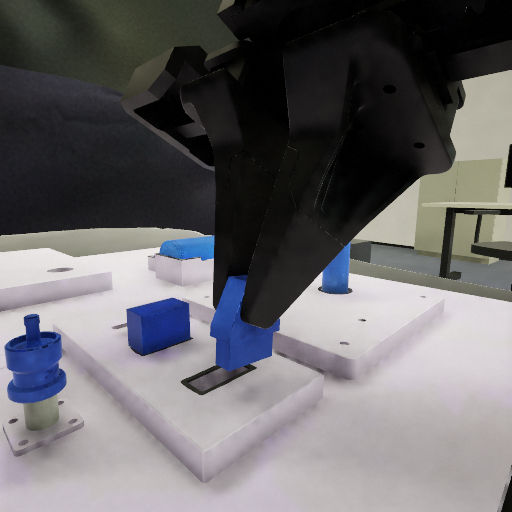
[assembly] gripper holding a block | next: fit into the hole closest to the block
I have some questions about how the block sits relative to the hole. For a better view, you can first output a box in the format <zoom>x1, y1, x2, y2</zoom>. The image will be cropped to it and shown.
<zoom>150, 280, 330, 460</zoom>
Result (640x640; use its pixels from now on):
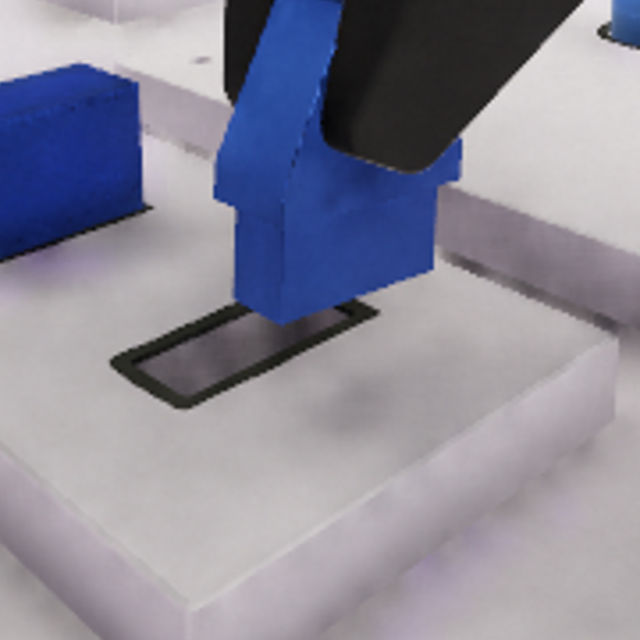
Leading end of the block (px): (336, 284)
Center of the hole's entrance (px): (247, 336)
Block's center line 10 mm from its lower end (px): (341, 174)
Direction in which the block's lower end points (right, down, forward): [-0.05, 0.99, 0.11]
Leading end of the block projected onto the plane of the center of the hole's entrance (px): (336, 363)
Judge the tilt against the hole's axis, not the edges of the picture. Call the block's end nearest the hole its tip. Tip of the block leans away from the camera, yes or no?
No
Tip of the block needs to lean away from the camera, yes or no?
Yes
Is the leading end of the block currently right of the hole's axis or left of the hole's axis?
Right
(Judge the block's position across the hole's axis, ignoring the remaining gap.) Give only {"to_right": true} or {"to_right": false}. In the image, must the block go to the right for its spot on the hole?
{"to_right": false}
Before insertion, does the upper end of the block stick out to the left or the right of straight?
right
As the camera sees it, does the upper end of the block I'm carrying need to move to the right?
No
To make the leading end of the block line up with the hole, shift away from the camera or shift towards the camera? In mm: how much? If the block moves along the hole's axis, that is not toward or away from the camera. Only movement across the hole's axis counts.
Away, 5.2 mm
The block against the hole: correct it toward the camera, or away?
away
